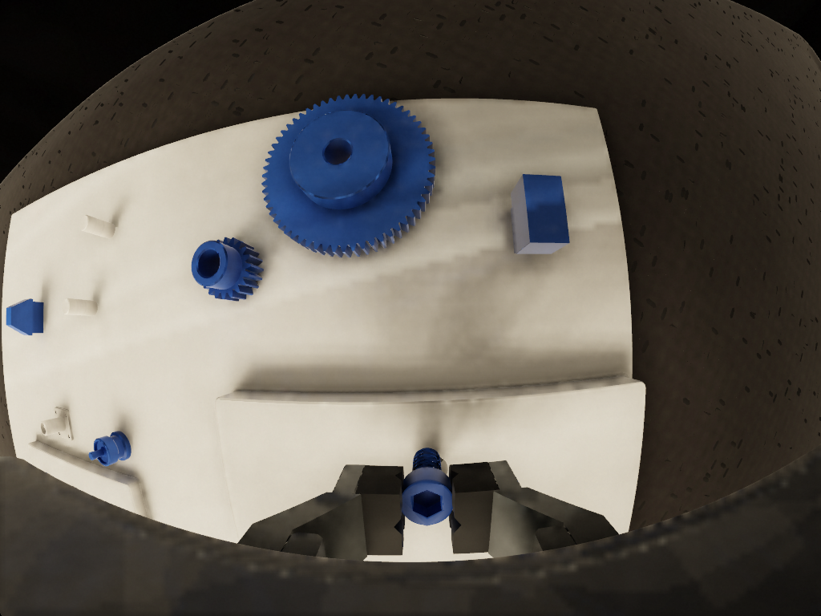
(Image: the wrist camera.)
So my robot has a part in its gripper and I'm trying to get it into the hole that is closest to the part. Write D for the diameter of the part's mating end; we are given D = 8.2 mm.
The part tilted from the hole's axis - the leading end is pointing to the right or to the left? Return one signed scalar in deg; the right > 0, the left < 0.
0
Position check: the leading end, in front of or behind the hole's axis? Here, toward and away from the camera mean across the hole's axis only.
in front
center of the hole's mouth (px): (433, 469)
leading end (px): (426, 459)
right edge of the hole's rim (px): (447, 468)
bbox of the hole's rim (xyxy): [419, 456, 447, 481]
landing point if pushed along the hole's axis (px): (426, 457)
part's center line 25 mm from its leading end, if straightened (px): (427, 496)
